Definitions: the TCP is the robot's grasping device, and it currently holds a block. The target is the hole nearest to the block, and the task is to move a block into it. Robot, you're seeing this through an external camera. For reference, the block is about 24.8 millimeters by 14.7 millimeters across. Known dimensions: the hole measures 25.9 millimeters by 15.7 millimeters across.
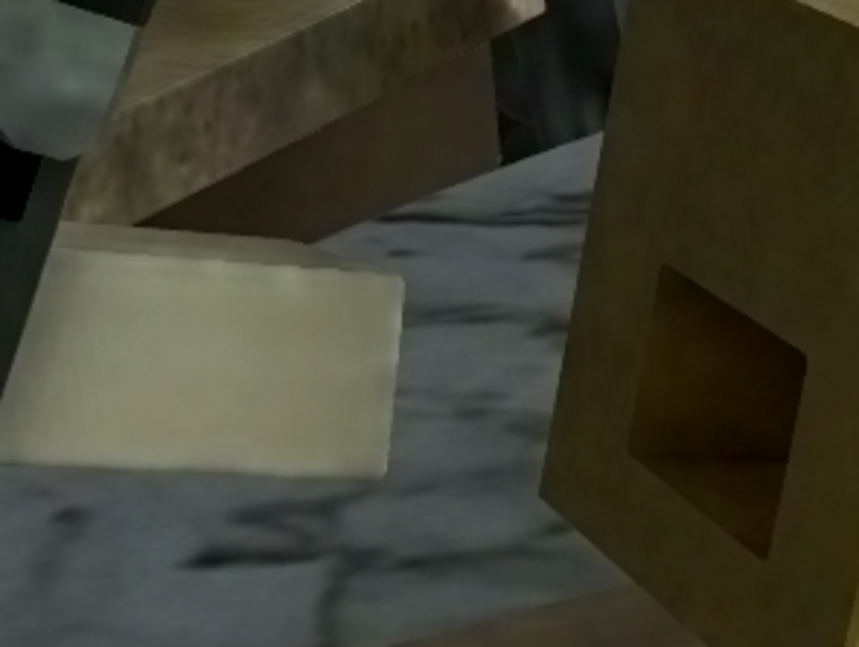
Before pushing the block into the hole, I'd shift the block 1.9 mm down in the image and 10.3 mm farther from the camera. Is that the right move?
Not yet. That move goes the wrong way. Turn the block 9° clockwise, as seen from its tail end. Move the block 1.9 mm down in the image and 10.3 mm closer to the camera. Then slide it straight in.

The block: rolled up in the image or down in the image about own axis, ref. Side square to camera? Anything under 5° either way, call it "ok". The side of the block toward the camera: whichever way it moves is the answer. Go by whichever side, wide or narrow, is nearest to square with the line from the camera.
down

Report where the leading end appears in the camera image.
[341, 355]

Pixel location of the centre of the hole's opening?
[712, 406]

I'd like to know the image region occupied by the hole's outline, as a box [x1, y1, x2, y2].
[625, 260, 809, 564]

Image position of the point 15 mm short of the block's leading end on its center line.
[138, 343]

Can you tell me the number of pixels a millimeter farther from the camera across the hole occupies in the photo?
6.1

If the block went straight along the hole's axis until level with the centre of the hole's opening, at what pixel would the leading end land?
[654, 377]

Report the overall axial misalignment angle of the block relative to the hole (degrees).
1
